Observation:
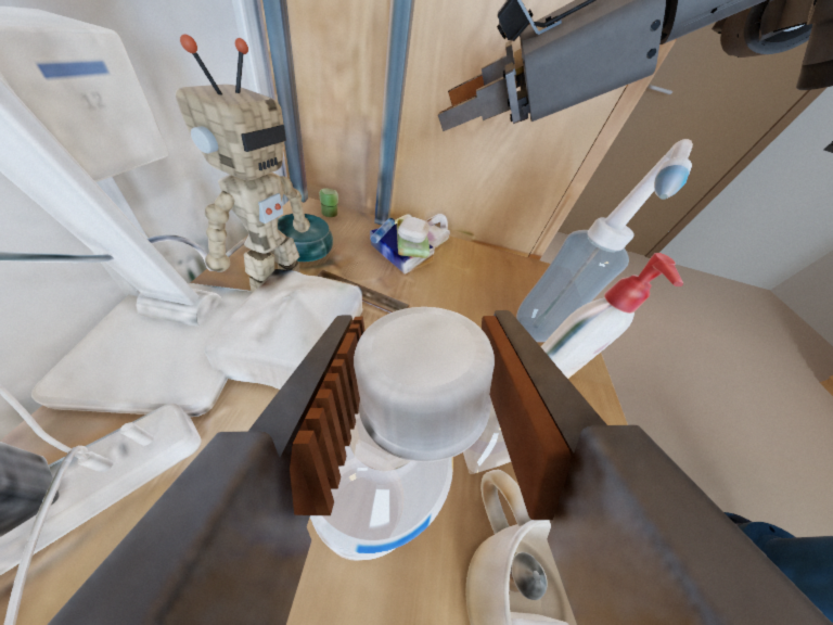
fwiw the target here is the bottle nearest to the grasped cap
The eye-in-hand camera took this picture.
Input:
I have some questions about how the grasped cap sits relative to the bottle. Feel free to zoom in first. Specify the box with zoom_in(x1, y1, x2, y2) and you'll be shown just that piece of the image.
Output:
zoom_in(310, 310, 540, 540)
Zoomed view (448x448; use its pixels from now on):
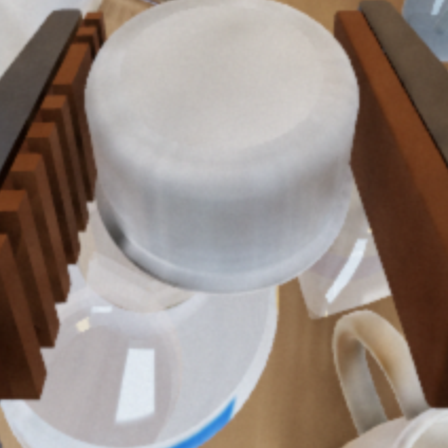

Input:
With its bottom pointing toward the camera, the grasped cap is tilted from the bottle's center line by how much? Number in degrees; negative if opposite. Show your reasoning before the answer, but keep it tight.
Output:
If it were straight, the grasped cap would be seen about 28° from end-on
It's seen about 35° from end-on
Its tail end leans 35 - 28 = 7° away from the camera, so its bottom points toward the camera
=> 7

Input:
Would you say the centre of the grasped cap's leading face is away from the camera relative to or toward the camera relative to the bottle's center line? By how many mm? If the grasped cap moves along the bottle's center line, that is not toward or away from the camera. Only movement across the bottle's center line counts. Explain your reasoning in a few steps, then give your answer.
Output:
Bottom at (221, 167), bottle at (157, 201)
Gap along the axis ≈ 18.0 mm
Pushed straight on, it lands at (195, 221)
Its miss has a component of 3.5 px toward the camera
Scale that way ≈ 6.74 px/mm
Offset = 3.5 / 6.74 = 0.5 mm
=> 0.5 mm toward

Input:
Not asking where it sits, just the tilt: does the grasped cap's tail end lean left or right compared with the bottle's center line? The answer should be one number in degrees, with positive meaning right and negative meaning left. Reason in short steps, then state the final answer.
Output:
Bottom at (221, 167)
10 mm back along its center line: (221, 112)
If it were straight, that would be at (241, 126)
The difference has a component of 23.8 px left
At about 9.26 px/mm, that's 23.8 / 9.26 = 2.6 mm
Its tail end leans asin(2.6 / 10) = 15° that way, so its bottom points right
=> -15

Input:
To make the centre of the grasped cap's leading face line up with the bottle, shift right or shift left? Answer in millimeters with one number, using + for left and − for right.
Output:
6.3

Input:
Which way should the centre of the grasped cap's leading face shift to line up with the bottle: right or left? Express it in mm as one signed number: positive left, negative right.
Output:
6.3
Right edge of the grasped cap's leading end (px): (349, 199)
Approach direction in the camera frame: [-0.19, 0.66, 0.72]
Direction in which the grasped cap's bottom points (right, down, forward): [0.02, 0.80, 0.61]
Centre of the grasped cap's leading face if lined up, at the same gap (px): (175, 143)
